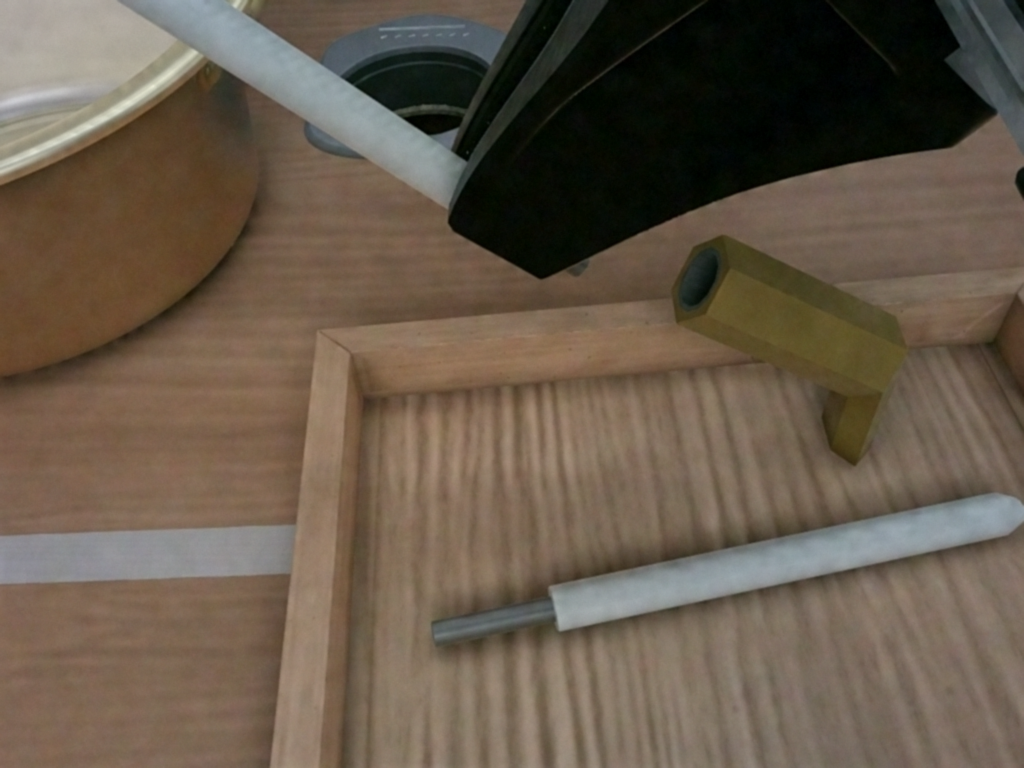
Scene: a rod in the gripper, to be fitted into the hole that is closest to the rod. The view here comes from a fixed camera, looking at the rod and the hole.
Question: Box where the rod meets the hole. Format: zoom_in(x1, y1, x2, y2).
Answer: zoom_in(500, 200, 720, 420)
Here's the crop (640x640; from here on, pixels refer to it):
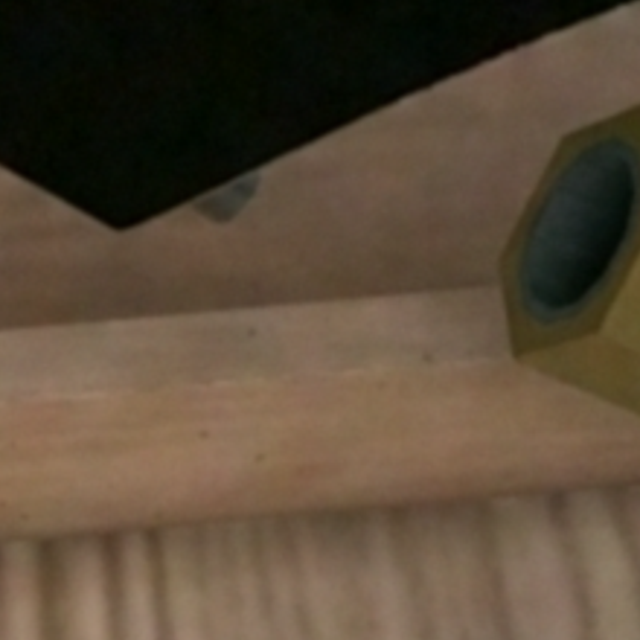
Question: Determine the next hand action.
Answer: Tilt the rod's rear end 9° down in the image and 4° away from the camera, pivoting on its leading end. Move the rod 6 mm up in the image and 8 mm towards the camera. Then slide it straight in.
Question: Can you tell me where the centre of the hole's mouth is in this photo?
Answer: (579, 231)
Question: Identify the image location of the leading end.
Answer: (237, 192)
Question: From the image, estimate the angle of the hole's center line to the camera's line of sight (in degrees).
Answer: 61°
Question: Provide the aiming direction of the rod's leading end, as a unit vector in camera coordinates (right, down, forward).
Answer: [0.78, 0.43, 0.45]
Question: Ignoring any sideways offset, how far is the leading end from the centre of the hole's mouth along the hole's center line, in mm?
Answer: 18 mm
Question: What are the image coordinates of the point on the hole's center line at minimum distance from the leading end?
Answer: (332, 119)
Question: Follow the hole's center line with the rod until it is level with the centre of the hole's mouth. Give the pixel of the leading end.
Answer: (475, 295)
